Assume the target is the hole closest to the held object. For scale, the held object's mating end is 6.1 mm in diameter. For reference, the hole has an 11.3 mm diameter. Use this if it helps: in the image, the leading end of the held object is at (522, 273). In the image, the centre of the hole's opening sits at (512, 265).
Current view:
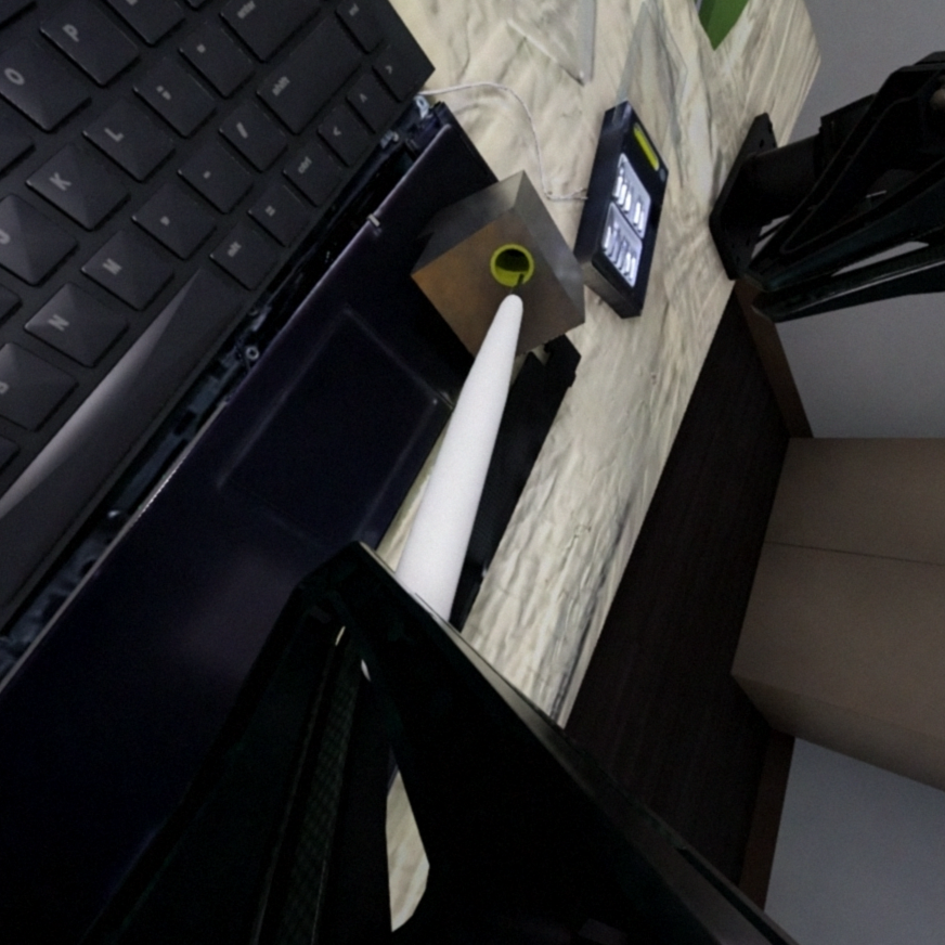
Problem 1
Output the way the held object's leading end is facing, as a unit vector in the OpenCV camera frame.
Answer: [0.19, -0.66, 0.72]
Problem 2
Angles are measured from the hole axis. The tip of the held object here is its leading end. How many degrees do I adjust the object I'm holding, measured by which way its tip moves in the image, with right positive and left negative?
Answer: -3°
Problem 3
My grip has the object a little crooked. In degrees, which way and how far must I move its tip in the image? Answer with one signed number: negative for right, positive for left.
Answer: 3°
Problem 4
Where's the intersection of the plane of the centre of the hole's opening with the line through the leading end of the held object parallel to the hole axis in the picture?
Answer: (523, 270)
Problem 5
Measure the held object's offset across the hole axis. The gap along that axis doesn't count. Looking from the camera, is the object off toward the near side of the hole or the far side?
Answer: Far side
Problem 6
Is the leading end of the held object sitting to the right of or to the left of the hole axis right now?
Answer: Right
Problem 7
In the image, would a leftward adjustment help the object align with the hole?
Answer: Yes
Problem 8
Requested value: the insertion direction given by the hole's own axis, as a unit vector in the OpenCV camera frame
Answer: [0.12, -0.64, 0.76]
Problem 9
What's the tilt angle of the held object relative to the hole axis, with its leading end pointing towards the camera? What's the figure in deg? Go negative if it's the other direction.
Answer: 3
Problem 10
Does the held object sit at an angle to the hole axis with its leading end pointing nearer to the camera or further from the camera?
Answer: Nearer
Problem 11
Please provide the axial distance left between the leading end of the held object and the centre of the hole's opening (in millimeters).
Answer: 3 mm
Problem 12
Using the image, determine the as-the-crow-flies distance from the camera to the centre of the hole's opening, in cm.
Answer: 17.5 cm
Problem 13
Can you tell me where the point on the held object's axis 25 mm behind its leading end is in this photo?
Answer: (510, 313)
